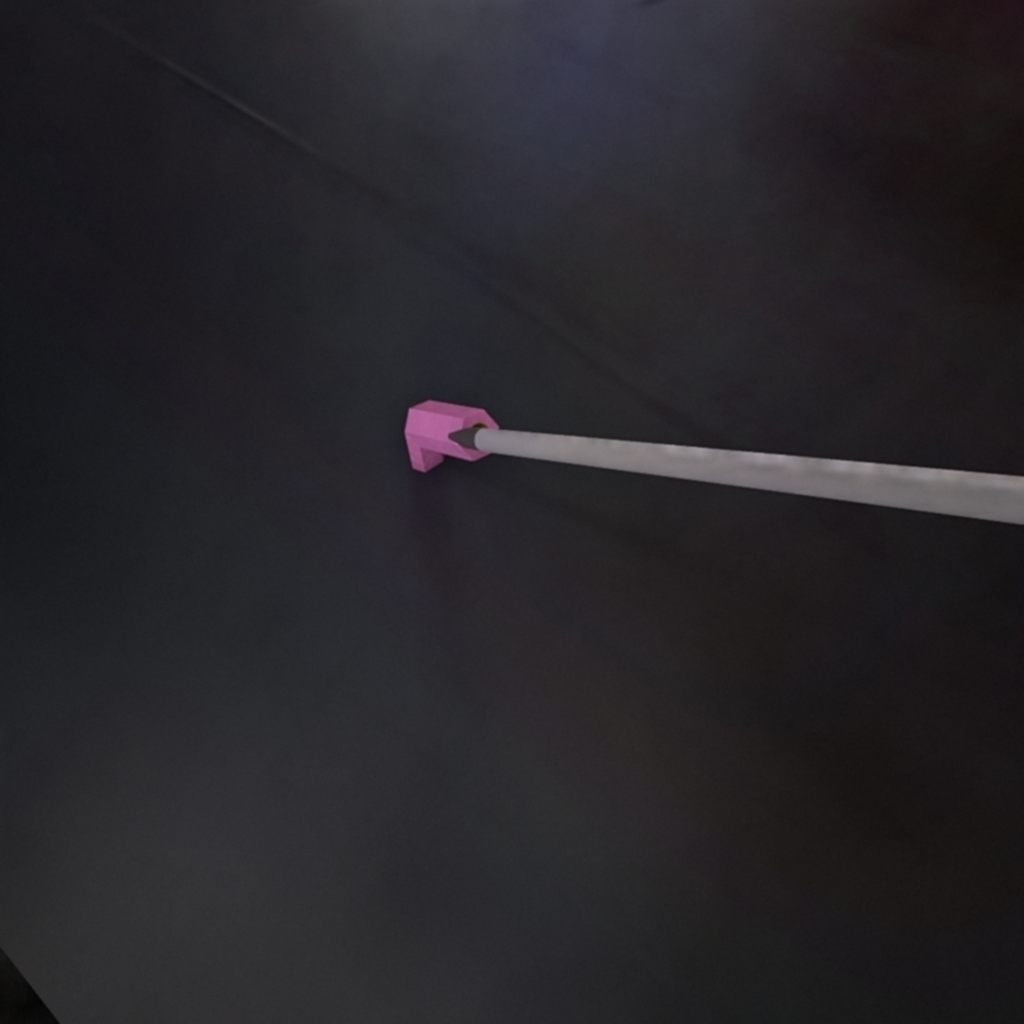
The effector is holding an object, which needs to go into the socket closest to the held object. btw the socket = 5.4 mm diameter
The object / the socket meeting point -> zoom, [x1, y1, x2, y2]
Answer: [380, 340, 580, 540]
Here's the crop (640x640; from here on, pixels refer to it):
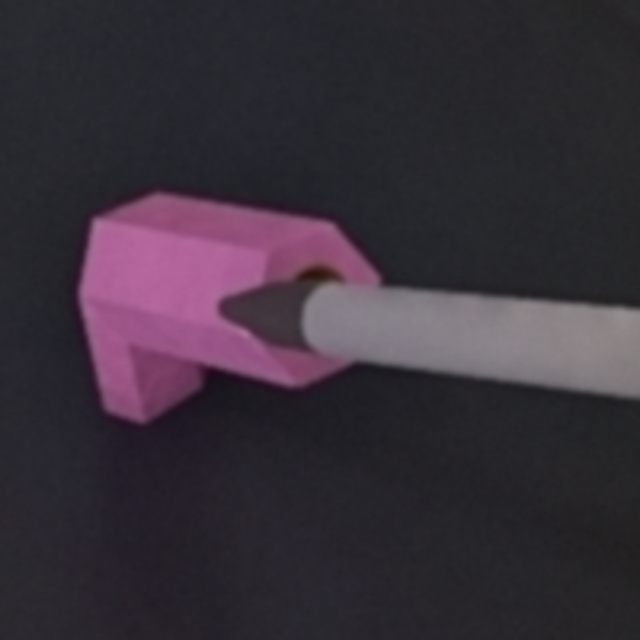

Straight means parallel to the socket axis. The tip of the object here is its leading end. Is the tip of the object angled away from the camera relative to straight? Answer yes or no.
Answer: yes

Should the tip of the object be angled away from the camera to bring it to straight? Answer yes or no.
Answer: no

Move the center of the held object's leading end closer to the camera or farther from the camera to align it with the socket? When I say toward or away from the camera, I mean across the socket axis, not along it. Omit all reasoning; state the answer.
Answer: Farther

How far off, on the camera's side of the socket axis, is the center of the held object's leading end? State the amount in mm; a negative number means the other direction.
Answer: 9

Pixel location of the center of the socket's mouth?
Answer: [316, 306]

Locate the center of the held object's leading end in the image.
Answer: [223, 307]

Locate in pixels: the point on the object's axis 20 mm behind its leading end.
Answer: [392, 326]

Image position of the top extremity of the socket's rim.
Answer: [325, 268]

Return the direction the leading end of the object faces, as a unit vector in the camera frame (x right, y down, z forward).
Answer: [-0.57, -0.14, 0.81]

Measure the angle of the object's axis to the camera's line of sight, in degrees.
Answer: 31

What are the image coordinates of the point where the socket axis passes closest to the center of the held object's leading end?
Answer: [335, 310]

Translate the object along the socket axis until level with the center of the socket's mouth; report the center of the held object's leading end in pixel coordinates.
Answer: [205, 303]
